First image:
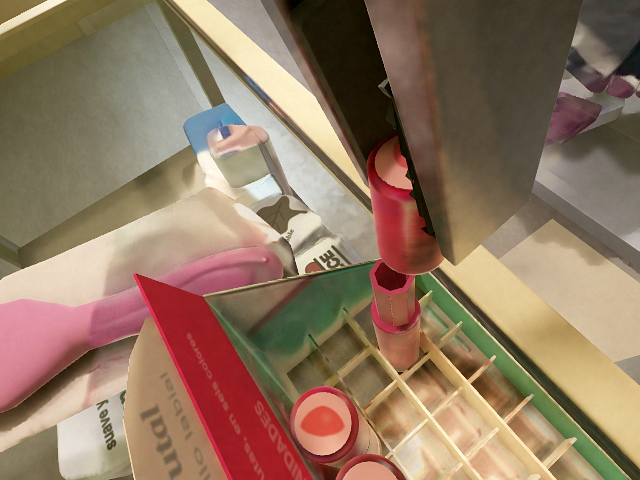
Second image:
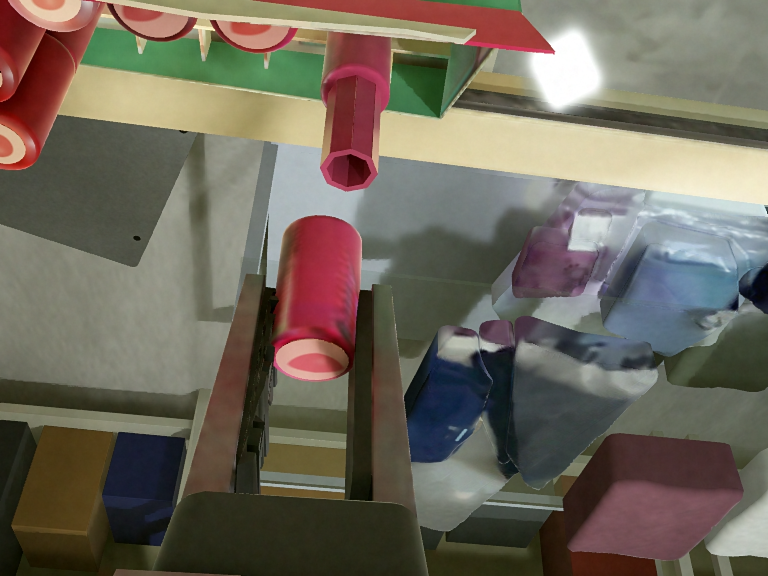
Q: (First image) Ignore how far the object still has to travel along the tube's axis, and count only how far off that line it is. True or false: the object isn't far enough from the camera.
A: True

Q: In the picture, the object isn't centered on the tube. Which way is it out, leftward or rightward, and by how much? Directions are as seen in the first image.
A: Rightward, 5.9 mm

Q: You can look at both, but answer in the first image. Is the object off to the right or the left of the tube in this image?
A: The right

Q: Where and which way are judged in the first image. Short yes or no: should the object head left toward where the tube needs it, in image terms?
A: Yes
